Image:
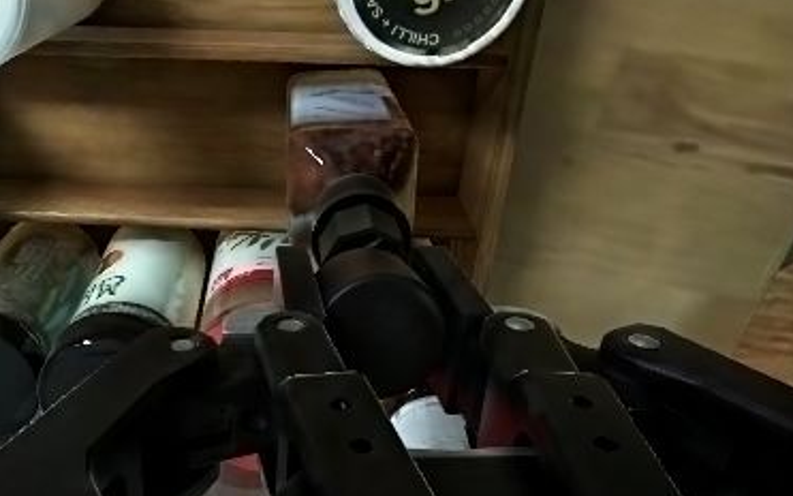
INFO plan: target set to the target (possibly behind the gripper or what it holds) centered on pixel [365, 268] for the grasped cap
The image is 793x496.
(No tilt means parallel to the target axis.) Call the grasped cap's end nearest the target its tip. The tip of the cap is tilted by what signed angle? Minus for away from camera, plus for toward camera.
-6°
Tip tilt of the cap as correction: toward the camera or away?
As correction, the tip should be tilted 6° toward the camera.
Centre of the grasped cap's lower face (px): (361, 304)
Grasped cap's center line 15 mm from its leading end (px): (376, 330)
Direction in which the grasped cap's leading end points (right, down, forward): [-0.03, -0.36, 0.93]
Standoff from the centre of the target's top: 17.4 mm
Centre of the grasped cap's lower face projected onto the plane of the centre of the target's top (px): (355, 270)
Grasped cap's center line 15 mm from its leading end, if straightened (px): (368, 339)
